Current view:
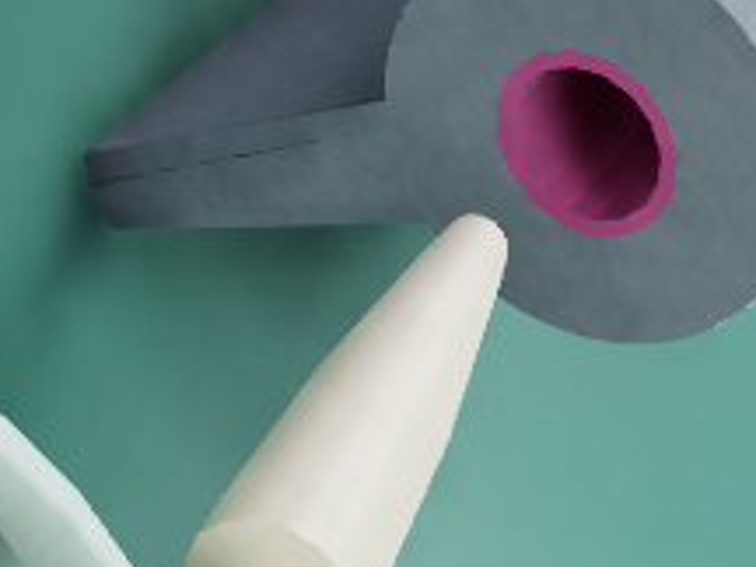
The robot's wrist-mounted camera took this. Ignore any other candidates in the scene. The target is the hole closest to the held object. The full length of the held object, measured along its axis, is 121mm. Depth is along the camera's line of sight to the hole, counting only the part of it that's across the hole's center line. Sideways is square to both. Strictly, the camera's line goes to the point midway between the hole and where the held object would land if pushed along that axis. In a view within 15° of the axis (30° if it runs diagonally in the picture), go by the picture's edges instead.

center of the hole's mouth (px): [585, 145]
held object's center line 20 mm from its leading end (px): [315, 521]
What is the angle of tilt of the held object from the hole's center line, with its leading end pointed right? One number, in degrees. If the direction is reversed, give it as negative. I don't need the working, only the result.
-8
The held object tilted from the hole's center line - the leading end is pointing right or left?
left
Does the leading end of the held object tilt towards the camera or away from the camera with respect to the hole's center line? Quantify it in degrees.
away, 6°
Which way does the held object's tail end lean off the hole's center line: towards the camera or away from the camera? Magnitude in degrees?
towards, 6°
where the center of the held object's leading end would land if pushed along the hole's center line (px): [576, 141]
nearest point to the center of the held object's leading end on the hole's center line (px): [487, 246]
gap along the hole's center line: 9.5 mm
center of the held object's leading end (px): [477, 242]
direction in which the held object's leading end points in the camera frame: [0.32, -0.59, 0.74]
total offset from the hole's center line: 0.4 mm
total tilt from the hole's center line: 10°
